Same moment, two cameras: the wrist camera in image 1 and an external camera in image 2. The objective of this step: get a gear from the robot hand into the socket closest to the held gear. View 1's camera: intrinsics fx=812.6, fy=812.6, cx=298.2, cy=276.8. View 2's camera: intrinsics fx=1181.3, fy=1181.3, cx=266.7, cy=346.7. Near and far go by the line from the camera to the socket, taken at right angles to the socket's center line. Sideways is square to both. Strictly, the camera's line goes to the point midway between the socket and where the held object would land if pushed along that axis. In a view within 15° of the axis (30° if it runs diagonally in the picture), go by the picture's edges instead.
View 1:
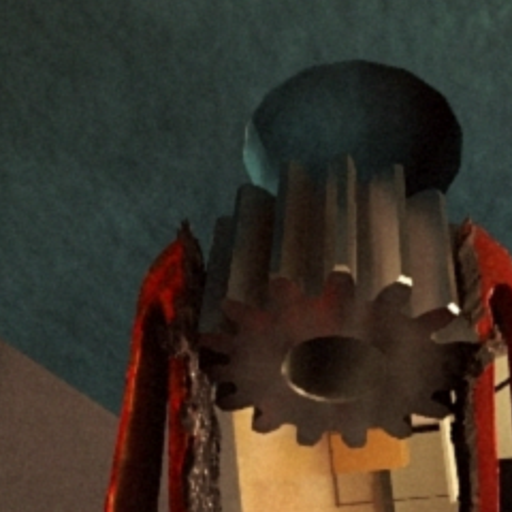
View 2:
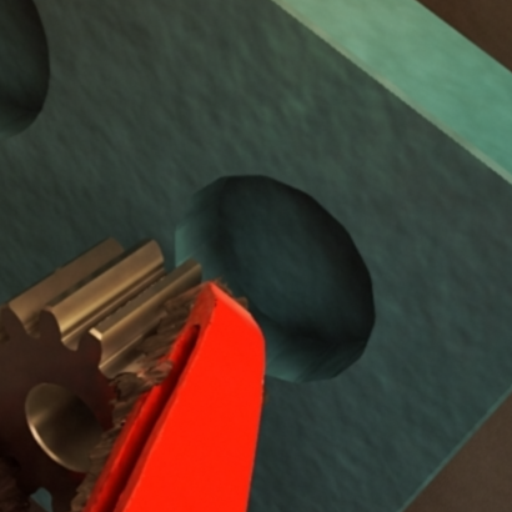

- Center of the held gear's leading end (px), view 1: (337, 253)
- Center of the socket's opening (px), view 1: (352, 156)
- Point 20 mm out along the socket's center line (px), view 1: (352, 225)
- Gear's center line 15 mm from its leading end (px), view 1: (336, 319)
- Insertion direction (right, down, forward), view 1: [0.05, -0.73, 0.68]
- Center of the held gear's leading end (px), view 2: (162, 351)
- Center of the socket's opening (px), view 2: (270, 282)
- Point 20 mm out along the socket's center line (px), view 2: (211, 334)
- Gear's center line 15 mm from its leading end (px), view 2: (106, 395)
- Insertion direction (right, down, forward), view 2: [0.51, -0.49, 0.71]
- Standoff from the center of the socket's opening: 29.8 mm
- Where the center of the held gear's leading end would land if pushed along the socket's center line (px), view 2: (254, 272)
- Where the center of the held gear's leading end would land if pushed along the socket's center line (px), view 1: (339, 145)
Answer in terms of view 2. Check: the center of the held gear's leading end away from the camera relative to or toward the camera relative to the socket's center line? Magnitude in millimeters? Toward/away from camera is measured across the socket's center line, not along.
Away, 1.5 mm
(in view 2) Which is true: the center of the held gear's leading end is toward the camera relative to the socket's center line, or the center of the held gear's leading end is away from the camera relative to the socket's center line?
Away
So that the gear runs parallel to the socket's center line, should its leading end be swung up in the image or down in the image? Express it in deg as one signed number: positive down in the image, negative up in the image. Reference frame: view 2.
-2
